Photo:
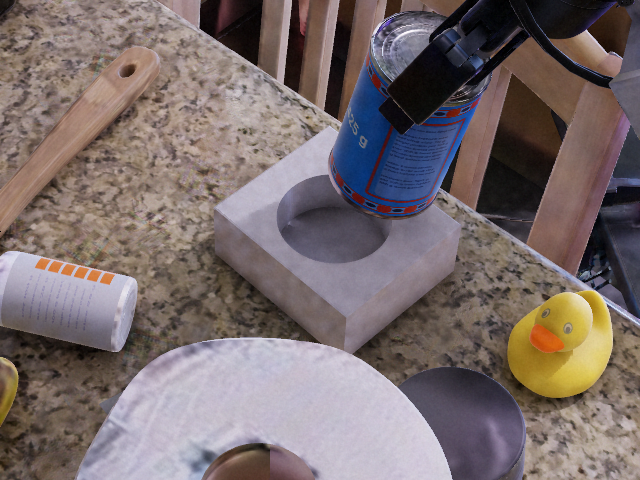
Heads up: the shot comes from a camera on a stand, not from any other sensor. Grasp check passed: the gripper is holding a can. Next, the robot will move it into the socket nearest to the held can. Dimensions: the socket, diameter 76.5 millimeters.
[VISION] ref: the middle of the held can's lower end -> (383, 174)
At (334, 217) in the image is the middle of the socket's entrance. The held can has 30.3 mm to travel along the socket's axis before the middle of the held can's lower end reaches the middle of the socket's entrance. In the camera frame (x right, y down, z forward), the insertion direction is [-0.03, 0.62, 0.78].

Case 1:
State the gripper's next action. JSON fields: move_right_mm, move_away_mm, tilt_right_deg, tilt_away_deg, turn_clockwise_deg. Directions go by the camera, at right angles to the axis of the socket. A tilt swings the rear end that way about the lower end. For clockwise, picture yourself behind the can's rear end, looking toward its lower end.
{"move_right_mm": -29.8, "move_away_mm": -14.9, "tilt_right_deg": -11, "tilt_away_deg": 0, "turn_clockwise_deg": 0}
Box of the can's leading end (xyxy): [327, 130, 438, 220]
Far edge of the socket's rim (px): (338, 174)
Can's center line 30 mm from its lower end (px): (395, 144)
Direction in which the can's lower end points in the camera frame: [-0.22, 0.59, 0.78]
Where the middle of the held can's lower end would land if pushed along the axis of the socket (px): (380, 204)
